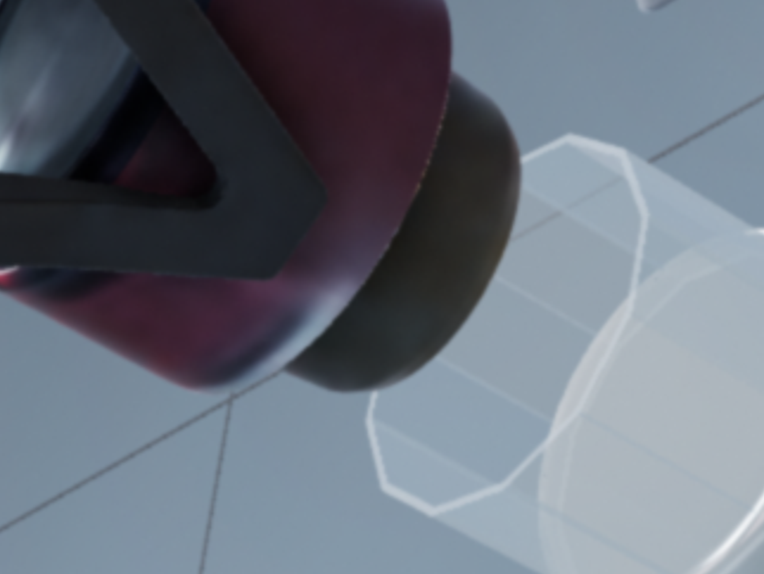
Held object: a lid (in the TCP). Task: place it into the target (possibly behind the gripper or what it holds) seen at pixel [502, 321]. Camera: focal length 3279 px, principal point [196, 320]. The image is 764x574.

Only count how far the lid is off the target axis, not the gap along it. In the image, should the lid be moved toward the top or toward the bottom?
Bottom
